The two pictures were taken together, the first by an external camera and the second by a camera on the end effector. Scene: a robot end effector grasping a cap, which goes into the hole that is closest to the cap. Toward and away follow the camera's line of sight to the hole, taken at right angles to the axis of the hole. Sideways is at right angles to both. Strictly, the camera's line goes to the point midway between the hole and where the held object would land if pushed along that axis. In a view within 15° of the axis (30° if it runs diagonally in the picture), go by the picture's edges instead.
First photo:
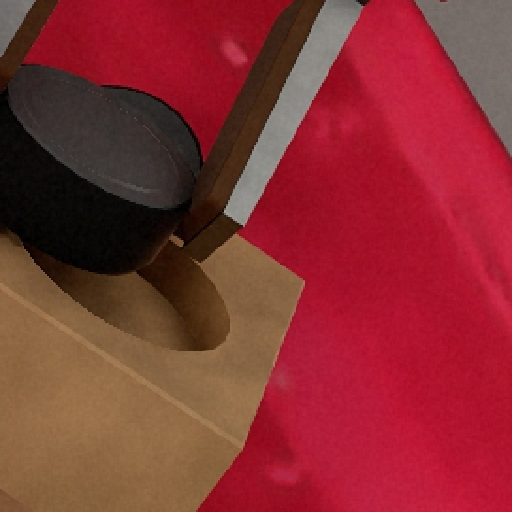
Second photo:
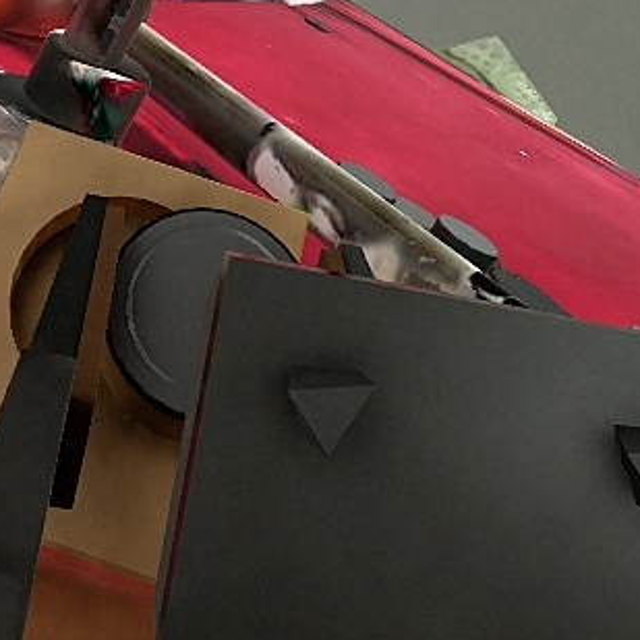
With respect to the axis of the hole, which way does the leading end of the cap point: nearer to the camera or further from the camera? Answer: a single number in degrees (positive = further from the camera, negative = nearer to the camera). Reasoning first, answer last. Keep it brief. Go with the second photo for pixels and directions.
If it were straight, the cap would be seen about 20° from end-on
It's seen about 21° from end-on
Its back end leans 21 - 20 = 1° further from the camera, so its leading end points nearer to the camera
=> -1
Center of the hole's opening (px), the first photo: (123, 266)
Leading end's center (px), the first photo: (54, 203)
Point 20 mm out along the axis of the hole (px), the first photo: (193, 166)
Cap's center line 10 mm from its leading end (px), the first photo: (89, 153)
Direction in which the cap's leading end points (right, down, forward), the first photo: [-0.59, 0.75, 0.29]
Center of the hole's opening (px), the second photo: (121, 299)
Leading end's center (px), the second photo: (196, 336)
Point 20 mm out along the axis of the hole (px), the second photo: (136, 254)
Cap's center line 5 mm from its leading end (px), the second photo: (201, 326)
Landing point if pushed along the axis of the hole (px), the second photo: (195, 339)
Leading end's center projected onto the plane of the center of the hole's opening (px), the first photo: (50, 209)
